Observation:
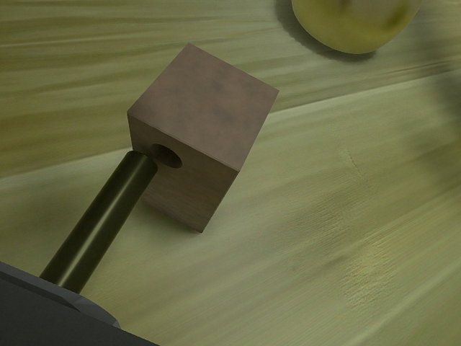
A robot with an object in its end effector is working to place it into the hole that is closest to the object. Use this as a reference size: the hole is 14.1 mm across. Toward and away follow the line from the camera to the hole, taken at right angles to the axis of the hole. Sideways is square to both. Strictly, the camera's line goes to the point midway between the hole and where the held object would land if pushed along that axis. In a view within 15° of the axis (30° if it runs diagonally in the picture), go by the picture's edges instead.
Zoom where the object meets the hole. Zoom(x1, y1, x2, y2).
zoom(50, 130, 200, 280)
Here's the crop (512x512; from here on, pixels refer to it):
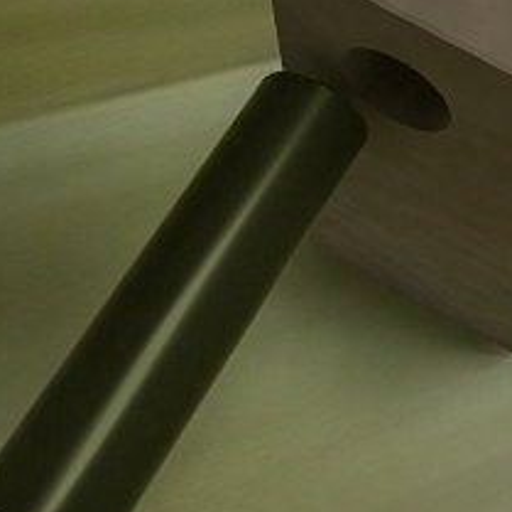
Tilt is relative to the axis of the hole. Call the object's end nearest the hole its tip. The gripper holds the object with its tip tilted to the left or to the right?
The tip is tilted to the left.
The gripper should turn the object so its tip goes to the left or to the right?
So the tip goes to the right.
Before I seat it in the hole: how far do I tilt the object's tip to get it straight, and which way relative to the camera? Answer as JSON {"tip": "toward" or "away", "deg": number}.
{"tip": "toward", "deg": 5}
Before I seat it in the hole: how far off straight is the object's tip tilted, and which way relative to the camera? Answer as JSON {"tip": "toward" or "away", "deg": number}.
{"tip": "away", "deg": 5}
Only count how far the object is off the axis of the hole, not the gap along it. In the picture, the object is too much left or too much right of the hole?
Too much left
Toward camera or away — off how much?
9 mm away from the camera.
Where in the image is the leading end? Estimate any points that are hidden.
(318, 107)
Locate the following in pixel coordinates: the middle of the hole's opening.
(395, 91)
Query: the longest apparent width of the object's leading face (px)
120 px
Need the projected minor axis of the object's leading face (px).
53 px
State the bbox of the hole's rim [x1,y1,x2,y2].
[340, 47, 451, 131]
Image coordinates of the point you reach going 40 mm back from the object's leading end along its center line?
(107, 429)
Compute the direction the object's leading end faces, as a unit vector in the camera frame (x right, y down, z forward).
[0.31, -0.78, 0.55]
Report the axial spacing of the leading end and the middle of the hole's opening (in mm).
3 mm
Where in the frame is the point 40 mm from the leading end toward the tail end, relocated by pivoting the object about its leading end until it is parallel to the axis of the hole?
(84, 421)
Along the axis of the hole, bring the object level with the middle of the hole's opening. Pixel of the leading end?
(333, 86)
